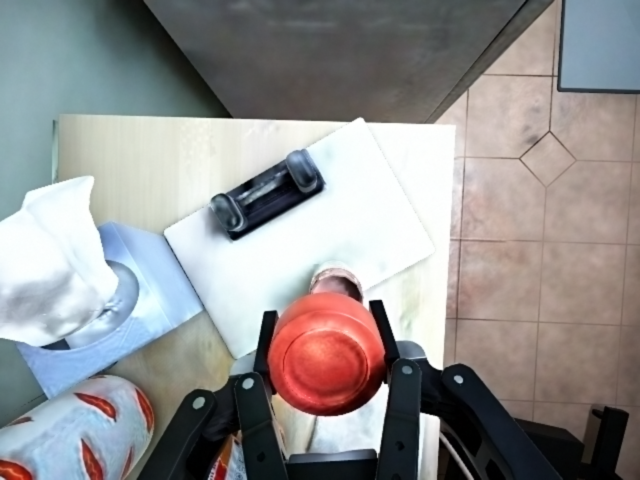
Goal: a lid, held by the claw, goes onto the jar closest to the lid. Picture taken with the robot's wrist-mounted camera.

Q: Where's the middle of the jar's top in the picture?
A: [336, 301]

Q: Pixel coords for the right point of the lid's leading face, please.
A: [380, 342]

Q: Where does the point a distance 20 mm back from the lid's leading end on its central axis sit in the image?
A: [326, 366]

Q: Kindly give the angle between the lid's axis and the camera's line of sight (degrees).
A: 31°

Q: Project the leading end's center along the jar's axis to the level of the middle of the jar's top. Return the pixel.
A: [326, 295]

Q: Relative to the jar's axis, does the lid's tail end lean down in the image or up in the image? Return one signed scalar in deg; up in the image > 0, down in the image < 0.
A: -10

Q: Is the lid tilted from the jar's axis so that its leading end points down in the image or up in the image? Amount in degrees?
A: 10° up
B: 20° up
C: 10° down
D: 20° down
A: A

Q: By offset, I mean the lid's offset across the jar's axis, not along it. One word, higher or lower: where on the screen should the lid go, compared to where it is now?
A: lower

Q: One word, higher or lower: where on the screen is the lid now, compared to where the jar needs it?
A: higher
